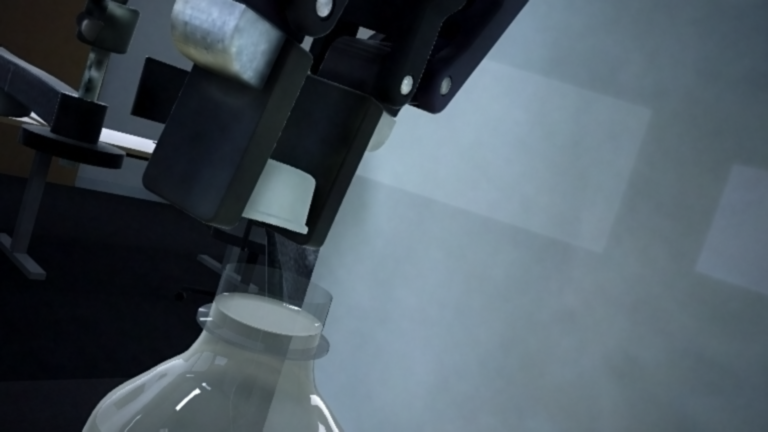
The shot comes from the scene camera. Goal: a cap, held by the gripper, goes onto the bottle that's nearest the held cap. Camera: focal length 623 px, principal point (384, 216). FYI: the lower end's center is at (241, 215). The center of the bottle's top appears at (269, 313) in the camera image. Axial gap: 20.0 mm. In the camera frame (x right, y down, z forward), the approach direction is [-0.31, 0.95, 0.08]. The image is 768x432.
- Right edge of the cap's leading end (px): (306, 234)
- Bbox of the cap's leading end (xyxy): [174, 196, 306, 234]
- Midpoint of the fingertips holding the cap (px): (235, 220)
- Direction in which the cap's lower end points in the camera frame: [-0.27, 0.96, -0.07]
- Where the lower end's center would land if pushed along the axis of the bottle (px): (215, 303)
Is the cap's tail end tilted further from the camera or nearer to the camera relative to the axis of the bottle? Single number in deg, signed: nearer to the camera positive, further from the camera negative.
-9
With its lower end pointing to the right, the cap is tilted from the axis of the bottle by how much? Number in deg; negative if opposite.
1
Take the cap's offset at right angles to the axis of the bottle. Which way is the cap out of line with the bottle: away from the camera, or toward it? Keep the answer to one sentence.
It is out of line toward the camera.
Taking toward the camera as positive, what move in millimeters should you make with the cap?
-3.4 mm
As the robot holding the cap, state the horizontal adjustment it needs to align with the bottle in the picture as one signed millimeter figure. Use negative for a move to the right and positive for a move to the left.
-11.9 mm
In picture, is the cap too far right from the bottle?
No
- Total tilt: 9°
